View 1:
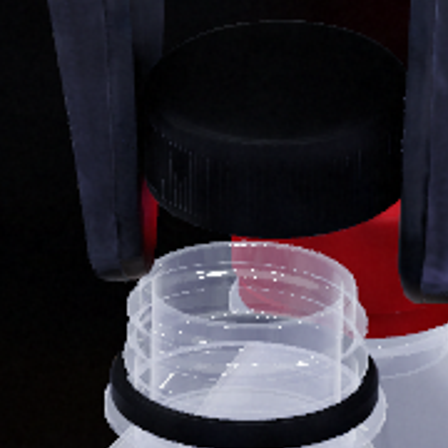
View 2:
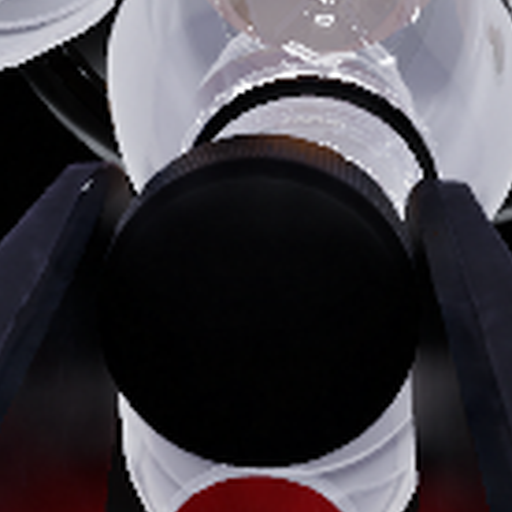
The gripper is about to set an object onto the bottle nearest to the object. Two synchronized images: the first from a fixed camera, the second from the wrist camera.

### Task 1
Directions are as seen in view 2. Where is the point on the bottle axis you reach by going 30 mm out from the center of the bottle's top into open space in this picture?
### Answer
(292, 386)
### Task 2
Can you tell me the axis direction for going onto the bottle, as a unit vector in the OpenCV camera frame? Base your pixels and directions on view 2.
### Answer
[0.06, -0.46, 0.89]
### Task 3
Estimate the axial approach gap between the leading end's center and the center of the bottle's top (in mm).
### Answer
15 mm
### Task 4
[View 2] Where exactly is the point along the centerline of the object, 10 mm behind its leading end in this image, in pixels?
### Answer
(258, 318)
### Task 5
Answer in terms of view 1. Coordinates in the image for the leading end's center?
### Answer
(279, 170)
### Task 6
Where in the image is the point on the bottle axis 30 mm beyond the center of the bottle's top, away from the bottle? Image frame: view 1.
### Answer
(252, 35)
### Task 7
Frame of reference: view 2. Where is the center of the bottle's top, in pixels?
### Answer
(305, 247)
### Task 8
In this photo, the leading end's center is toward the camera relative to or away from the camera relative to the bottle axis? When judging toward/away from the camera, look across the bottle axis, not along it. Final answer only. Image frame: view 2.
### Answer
toward
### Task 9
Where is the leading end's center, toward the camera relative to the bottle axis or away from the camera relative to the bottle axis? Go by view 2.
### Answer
toward
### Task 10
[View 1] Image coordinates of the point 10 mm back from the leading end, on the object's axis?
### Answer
(277, 91)
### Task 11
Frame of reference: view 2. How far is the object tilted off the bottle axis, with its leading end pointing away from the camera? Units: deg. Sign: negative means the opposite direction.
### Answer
8.1
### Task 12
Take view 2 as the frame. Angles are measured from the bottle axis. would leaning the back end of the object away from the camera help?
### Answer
yes
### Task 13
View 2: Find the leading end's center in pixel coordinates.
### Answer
(262, 284)
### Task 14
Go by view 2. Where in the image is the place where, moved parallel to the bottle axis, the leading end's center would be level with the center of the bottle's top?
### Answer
(271, 223)
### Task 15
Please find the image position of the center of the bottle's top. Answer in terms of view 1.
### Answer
(247, 282)
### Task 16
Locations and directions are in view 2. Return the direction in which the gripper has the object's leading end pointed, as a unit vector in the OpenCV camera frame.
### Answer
[0.04, -0.33, 0.94]
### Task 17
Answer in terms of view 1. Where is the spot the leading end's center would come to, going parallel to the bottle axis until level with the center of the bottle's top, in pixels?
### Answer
(276, 294)
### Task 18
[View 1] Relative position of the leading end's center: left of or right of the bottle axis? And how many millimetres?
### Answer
right, 3 mm
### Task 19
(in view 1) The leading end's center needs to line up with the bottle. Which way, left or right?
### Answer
left
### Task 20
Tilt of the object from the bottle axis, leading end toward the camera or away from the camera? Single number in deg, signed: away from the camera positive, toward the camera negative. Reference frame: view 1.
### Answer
7.8
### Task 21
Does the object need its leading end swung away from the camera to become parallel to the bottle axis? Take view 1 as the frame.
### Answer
no
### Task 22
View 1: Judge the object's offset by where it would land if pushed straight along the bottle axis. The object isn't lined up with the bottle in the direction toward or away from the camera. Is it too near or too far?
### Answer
Too near
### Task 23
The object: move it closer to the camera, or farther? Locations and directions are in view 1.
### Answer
Farther
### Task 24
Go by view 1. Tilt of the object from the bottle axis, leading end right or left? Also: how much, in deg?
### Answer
right, 2.2 degrees
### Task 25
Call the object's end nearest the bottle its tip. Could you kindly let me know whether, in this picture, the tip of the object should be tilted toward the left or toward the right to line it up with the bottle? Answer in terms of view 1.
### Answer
The tip should be tilted toward the left.
